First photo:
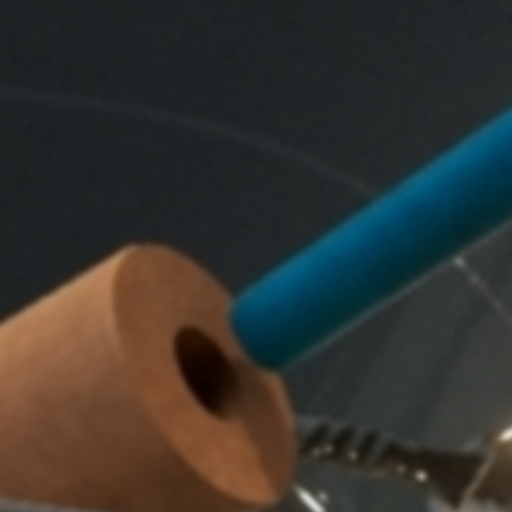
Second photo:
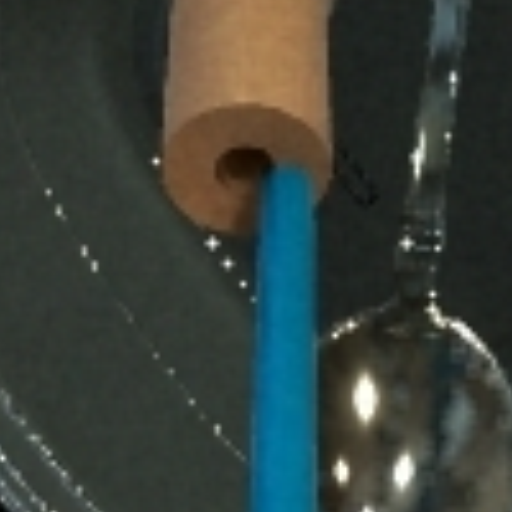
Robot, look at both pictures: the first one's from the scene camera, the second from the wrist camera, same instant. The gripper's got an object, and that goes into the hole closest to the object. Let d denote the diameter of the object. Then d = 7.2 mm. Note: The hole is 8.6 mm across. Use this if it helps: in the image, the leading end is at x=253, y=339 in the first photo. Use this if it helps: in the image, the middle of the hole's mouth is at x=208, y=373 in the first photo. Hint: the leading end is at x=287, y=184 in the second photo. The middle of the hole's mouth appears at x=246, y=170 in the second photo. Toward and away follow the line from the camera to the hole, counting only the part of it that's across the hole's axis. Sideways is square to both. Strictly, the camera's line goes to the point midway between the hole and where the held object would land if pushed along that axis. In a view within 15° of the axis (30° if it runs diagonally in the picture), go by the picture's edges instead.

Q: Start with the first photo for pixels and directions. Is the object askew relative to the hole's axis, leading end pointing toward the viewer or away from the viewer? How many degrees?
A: 1.7° away
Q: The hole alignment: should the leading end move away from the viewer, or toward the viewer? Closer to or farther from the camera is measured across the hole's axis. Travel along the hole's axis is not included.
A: Toward
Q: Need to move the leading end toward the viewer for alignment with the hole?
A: Yes
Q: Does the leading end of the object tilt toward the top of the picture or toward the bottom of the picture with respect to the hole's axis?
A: Down
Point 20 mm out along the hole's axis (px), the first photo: x=407, y=262
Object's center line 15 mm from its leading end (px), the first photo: x=390, y=247
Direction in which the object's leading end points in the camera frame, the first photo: [-0.79, 0.41, 0.46]
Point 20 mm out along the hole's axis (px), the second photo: x=244, y=268
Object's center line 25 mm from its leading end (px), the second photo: x=285, y=299
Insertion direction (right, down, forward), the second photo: [0.03, -0.62, 0.78]
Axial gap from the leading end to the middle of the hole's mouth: 2.2 mm
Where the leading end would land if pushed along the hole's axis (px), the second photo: x=287, y=174
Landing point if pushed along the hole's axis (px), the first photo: x=232, y=351
